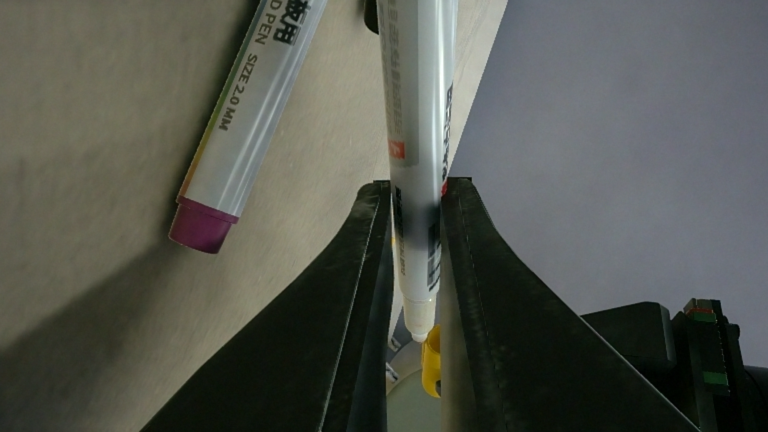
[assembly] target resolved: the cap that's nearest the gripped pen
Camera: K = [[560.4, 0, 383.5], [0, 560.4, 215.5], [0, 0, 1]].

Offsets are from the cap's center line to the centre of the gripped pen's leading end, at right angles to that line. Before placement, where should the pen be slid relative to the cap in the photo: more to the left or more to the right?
It should be slid more to the right.
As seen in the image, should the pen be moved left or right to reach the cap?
Right
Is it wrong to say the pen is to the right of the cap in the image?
Yes
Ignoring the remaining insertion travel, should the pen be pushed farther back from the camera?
Yes.
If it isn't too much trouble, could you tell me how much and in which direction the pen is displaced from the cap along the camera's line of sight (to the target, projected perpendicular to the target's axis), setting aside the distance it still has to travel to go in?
7.3 mm toward the camera
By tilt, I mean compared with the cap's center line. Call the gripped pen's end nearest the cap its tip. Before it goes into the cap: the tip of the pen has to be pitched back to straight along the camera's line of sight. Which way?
Away from the lens
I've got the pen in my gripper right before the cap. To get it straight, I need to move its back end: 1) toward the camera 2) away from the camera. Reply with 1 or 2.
1
